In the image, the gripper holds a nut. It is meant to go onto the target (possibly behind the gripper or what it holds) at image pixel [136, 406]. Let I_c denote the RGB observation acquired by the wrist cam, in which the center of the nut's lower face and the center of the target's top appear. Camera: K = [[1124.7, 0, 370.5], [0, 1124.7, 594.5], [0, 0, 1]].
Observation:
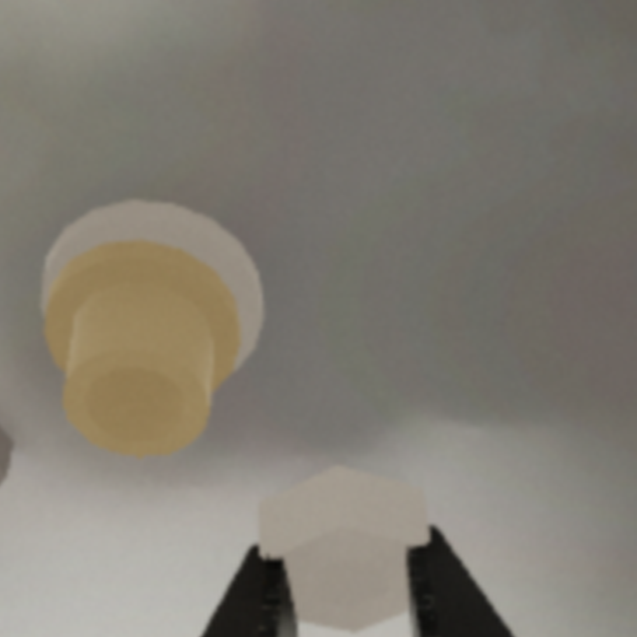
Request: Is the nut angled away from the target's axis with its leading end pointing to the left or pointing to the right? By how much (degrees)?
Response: 1 deg left
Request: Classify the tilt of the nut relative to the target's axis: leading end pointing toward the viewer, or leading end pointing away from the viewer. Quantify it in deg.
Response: 4 deg toward
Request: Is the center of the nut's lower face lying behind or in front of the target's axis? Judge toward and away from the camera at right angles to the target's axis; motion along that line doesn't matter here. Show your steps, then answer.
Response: Leading end at (344, 524), target at (136, 406)
Gap along the axis ≈ 6.2 mm
Pushed straight on, it lands at (340, 460)
Its miss has a component of 48.1 px away from the viewer
Scale that way ≈ 10.15 px/mm
Offset = 48.1 / 10.15 = 4.7 mm
Answer: Behind
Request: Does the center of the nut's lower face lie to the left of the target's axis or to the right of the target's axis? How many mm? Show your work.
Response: Leading end at (344, 524), target at (136, 406)
Gap along the axis ≈ 6.2 mm
Pushed straight on, it lands at (340, 460)
Its miss has a component of 204.5 px to the right
Scale that way ≈ 14.18 px/mm
Offset = 204.5 / 14.18 = 14.4 mm
Answer: 14.4 mm right
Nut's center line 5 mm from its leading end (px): (348, 583)
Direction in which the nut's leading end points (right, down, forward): [-0.07, -0.84, 0.54]
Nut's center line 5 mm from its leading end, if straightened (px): (347, 580)
